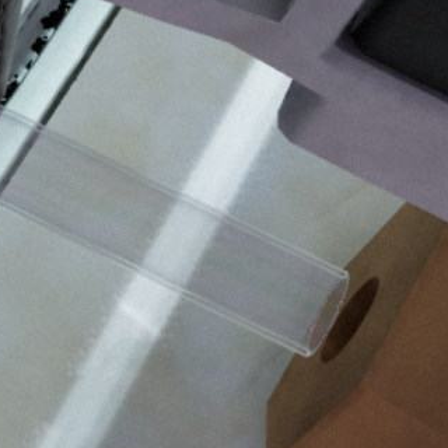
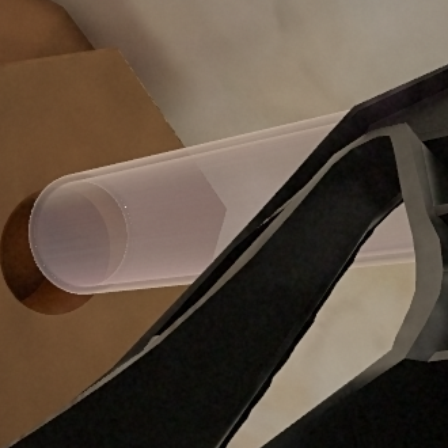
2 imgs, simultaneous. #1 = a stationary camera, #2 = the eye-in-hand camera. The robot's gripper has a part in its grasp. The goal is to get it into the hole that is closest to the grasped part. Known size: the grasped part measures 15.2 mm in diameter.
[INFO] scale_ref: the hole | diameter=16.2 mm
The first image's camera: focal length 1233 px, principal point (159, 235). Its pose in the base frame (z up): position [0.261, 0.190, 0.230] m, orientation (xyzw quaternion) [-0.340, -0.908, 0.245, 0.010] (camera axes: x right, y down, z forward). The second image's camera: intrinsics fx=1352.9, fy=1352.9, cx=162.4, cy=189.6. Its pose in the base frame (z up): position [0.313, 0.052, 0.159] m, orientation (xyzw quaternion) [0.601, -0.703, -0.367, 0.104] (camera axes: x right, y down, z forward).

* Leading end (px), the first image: (327, 314)
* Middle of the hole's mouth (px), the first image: (349, 319)
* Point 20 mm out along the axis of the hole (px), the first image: (243, 252)
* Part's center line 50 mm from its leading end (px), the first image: (46, 178)
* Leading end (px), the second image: (81, 233)
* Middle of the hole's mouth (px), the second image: (56, 251)
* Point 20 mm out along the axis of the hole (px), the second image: (144, 258)
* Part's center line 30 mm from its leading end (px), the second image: (221, 210)
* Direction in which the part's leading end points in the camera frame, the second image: [-0.55, 0.11, 0.83]
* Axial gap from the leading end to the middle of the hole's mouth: 2.9 mm
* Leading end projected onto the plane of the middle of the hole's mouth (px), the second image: (70, 233)
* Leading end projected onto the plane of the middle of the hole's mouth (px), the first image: (342, 324)
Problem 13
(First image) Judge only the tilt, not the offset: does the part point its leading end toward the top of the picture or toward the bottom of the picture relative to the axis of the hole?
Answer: Up
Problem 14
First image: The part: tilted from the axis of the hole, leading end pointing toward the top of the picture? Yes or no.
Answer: Yes
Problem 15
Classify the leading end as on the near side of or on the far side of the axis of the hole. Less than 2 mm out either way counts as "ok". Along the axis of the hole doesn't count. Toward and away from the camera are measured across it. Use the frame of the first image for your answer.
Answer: Far side
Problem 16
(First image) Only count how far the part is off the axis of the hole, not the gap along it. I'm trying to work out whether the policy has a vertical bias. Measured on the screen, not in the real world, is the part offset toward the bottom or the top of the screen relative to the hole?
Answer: Bottom
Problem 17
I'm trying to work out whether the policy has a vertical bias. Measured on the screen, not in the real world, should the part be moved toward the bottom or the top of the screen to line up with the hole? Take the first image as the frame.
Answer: Top
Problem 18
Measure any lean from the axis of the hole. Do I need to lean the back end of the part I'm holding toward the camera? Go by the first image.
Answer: Yes.
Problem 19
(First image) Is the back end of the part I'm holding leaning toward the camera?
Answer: No.
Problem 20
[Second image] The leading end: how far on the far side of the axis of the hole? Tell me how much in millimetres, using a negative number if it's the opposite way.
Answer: 1.8
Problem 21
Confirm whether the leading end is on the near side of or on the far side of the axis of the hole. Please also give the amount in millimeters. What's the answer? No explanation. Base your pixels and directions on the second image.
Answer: Far side, 1.8 mm
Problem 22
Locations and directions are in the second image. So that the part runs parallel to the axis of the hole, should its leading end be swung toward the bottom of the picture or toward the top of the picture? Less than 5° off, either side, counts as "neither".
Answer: Up
